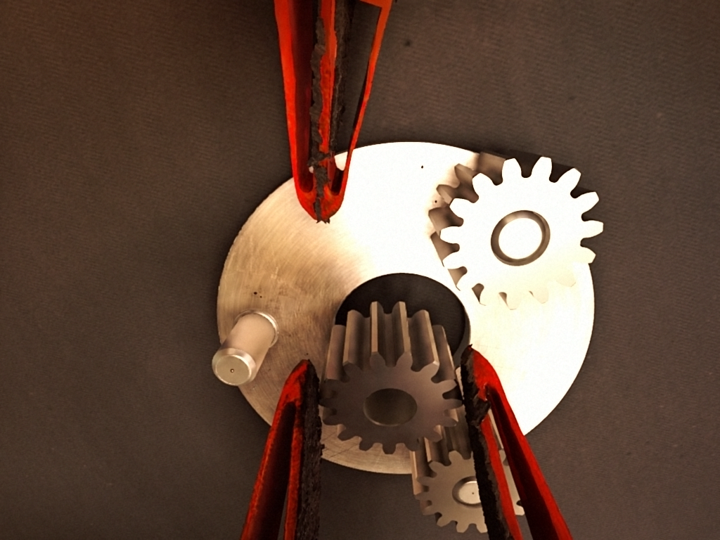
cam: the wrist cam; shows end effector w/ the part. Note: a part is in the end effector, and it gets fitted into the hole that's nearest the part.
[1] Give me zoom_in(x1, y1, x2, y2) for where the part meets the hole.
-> zoom_in(160, 150, 470, 460)
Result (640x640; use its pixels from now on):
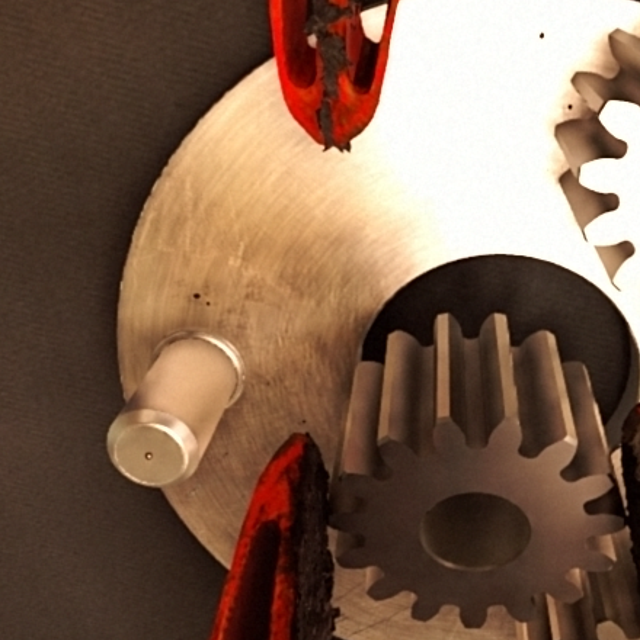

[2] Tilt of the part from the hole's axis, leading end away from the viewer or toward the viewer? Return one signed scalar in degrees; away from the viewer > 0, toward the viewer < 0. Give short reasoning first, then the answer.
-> Leading end at [469, 415]
20 mm back along its center line: [473, 504]
If it were straight, that would be at [472, 491]
The difference has a component of 14.2 px away from the viewer
At about 5.59 px/mm, that's 14.2 / 5.59 = 2.5 mm
Its back end leans asin(2.5 / 20) = 7° that way, so its leading end points toward the viewer
So: -7

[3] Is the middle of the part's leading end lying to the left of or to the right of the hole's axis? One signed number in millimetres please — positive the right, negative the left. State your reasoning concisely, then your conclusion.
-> Leading end at [469, 415], hole at [497, 386]
Gap along the axis ≈ 8.9 mm
Pushed straight in, it lands at [468, 387]
Its miss has a component of 29.2 px to the left
Scale that way ≈ 5.59 px/mm
Offset = 29.2 / 5.59 = 5.2 mm
So: -5.2

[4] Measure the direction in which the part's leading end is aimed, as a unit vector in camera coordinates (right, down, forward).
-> [0.03, -0.48, 0.88]

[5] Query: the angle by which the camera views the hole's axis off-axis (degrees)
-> 31°

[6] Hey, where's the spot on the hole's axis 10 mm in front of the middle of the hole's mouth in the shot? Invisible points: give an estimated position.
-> [500, 417]
